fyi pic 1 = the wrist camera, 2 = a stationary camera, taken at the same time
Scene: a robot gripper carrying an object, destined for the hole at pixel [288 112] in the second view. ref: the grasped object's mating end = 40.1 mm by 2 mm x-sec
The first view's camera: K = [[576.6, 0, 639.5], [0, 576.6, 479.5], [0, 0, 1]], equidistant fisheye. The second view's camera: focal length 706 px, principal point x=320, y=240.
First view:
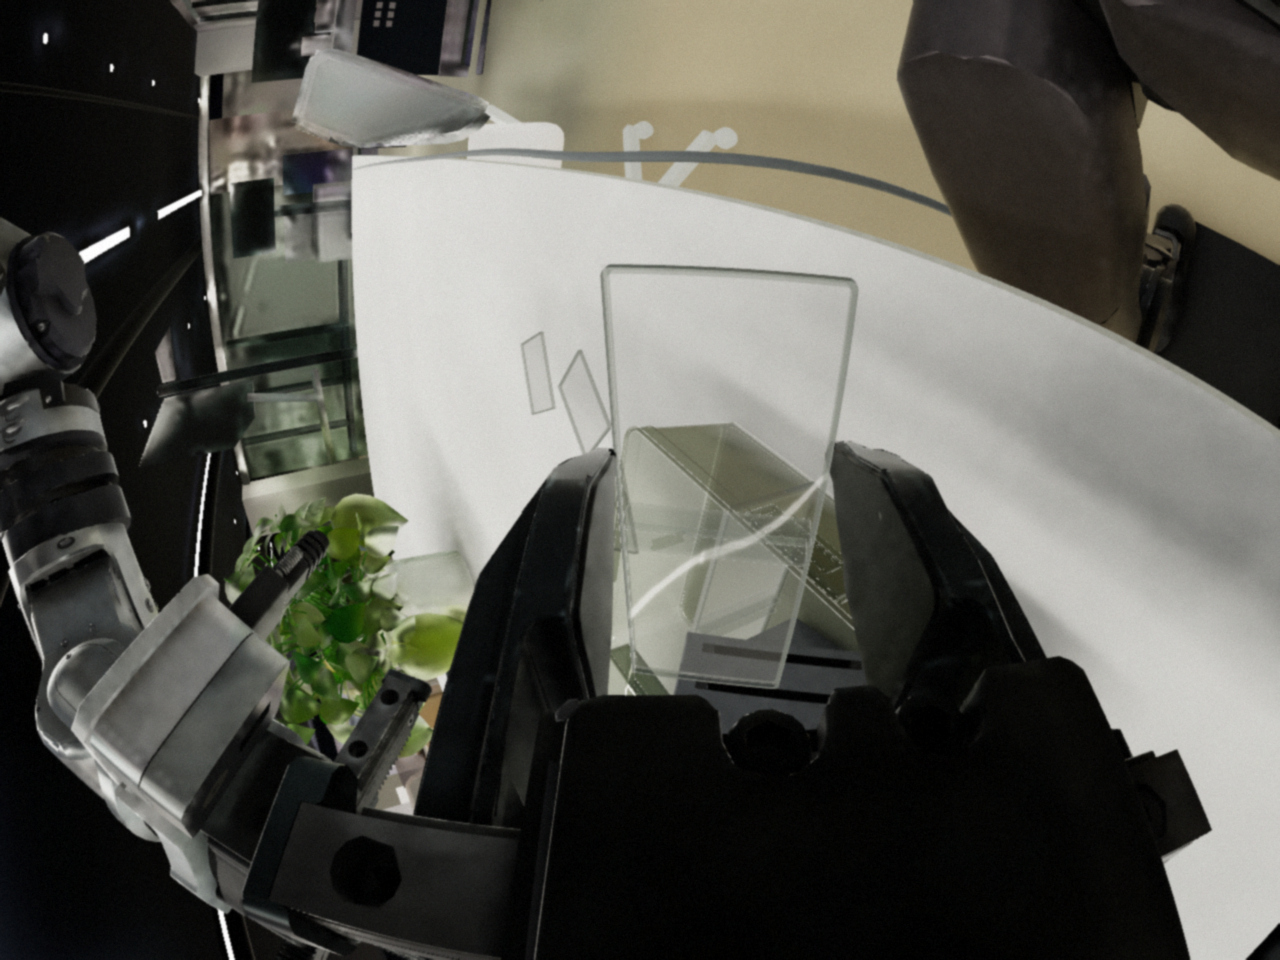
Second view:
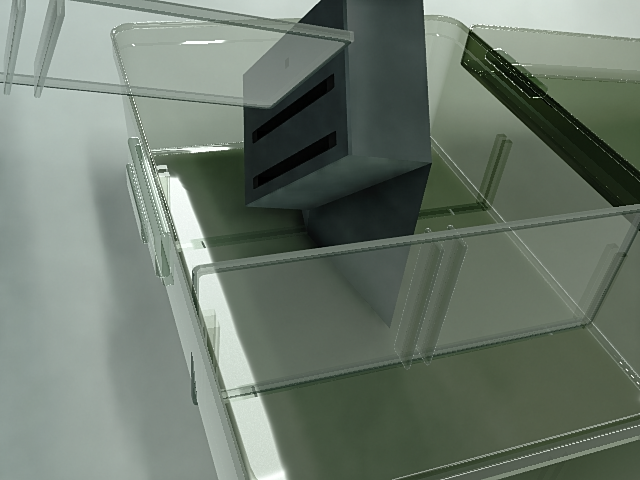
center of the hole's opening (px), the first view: x=779, y=694
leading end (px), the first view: x=704, y=679
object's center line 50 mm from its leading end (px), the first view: x=715, y=550
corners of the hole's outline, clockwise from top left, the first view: x=708, y=680, x=850, y=697, x=850, y=705, x=706, y=689
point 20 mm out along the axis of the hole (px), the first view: x=791, y=655
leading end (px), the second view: x=307, y=75
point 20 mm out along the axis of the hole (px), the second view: x=208, y=103
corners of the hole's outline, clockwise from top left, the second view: x=256, y=129, x=326, y=79, x=327, y=91, x=257, y=140
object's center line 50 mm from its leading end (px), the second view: x=57, y=43
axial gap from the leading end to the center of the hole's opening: 5.0 mm
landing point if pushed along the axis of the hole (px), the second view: x=328, y=78
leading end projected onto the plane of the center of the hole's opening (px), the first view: x=703, y=688
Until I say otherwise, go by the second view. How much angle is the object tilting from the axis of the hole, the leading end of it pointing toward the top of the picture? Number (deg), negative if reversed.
1
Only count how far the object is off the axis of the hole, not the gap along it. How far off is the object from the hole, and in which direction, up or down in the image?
8.8 mm up
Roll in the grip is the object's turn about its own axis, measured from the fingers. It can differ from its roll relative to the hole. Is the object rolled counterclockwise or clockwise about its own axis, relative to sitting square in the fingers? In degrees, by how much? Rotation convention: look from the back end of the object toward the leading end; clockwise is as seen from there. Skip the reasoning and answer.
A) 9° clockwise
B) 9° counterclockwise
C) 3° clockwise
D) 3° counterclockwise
A
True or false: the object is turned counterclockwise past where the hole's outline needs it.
True
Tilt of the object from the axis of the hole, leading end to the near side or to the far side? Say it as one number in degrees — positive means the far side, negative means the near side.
1
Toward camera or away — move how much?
19.4 mm away from the camera.
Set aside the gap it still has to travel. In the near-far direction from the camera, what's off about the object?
It's too near the camera.
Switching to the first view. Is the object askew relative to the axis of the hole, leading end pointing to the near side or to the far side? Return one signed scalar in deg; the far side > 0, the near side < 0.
-1
